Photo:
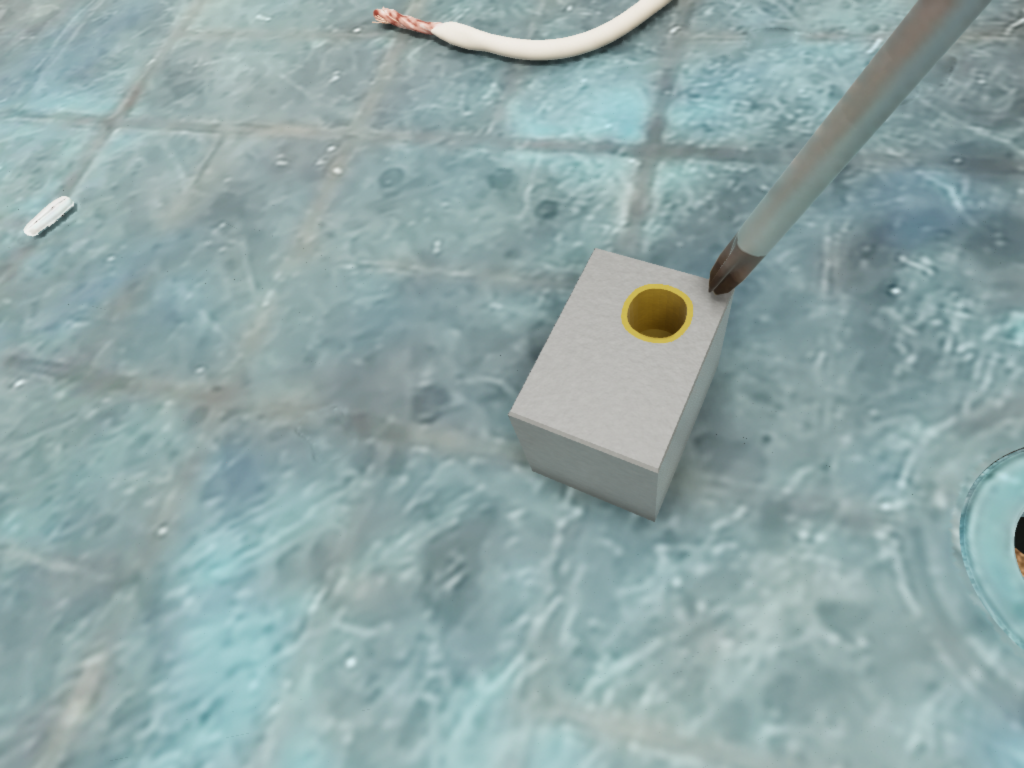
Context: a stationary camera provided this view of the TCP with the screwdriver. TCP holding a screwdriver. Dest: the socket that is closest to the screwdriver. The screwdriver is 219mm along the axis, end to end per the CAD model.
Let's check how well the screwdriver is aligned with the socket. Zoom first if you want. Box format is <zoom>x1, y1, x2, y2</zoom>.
<zoom>580, 120, 890, 430</zoom>
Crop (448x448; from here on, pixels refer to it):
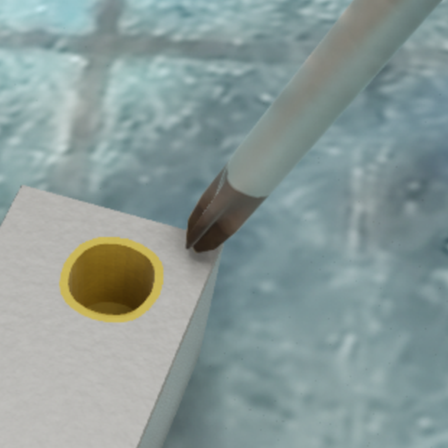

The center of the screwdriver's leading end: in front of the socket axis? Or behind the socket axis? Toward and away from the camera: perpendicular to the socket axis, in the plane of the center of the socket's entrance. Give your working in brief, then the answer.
Lower end at (191, 246), socket at (111, 278)
Gap along the axis ≈ 1.7 mm
Pushed straight in, it lands at (190, 254)
Its miss has a component of 29.5 px away from the viewer
Scale that way ≈ 6.89 px/mm
Offset = 29.5 / 6.89 = 4.3 mm
So: behind

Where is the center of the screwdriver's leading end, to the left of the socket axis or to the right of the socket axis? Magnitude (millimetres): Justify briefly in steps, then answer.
Lower end at (191, 246), socket at (111, 278)
Gap along the axis ≈ 1.7 mm
Pushed straight in, it lands at (190, 254)
Its miss has a component of 76.2 px to the right
Scale that way ≈ 8.45 px/mm
Offset = 76.2 / 8.45 = 9.0 mm
So: right, 9.0 mm

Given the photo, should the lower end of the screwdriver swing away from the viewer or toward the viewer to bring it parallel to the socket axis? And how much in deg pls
away, 5 deg

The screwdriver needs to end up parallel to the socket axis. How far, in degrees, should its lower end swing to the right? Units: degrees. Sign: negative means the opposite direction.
22

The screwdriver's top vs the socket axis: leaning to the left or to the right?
right

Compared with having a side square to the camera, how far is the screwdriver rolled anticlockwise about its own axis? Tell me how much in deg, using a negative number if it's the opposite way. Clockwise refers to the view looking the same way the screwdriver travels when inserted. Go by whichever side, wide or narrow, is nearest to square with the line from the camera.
26
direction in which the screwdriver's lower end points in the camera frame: [-0.22, 0.46, 0.86]
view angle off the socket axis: 33 deg
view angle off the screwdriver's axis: 46 deg
